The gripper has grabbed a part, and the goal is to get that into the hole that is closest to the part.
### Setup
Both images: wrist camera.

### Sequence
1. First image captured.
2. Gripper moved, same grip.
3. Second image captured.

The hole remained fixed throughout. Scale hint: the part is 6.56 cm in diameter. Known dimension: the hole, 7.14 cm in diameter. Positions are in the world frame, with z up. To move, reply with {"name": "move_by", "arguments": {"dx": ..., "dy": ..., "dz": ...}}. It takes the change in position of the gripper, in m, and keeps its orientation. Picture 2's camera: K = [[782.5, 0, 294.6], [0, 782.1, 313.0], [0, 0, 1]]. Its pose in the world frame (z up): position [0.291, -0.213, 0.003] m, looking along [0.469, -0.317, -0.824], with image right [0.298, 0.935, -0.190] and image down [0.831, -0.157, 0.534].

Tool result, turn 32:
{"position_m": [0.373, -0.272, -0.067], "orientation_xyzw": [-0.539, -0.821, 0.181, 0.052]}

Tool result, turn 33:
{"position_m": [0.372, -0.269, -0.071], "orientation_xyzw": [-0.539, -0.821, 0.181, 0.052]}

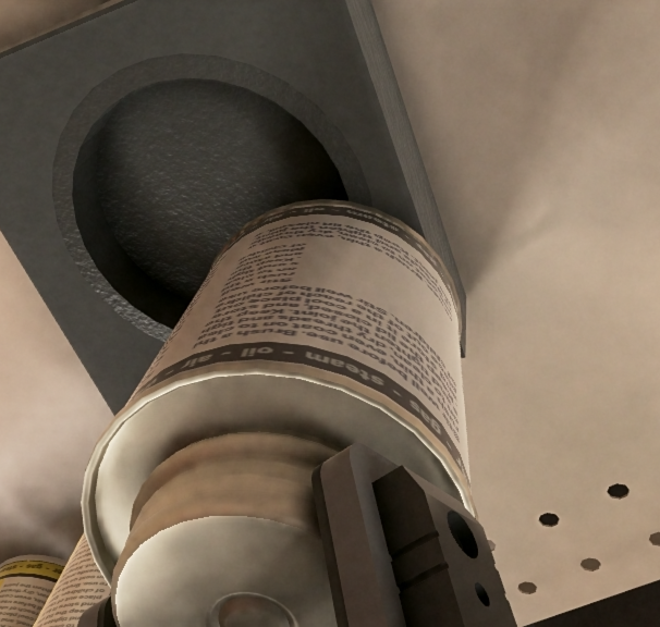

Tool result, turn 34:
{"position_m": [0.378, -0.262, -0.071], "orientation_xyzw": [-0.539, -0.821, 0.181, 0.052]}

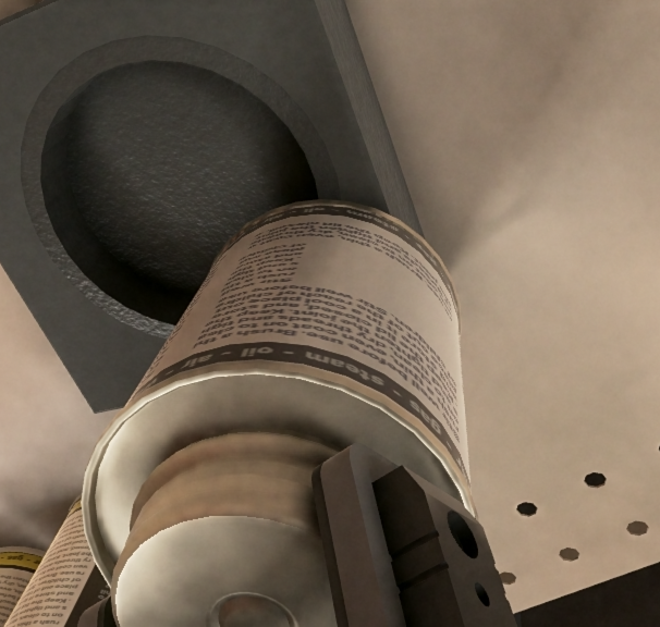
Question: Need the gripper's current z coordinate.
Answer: -0.071 m

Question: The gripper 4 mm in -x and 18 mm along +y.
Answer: {"name": "move_by", "arguments": {"dx": -0.004, "dy": 0.018, "dz": 0.000}}
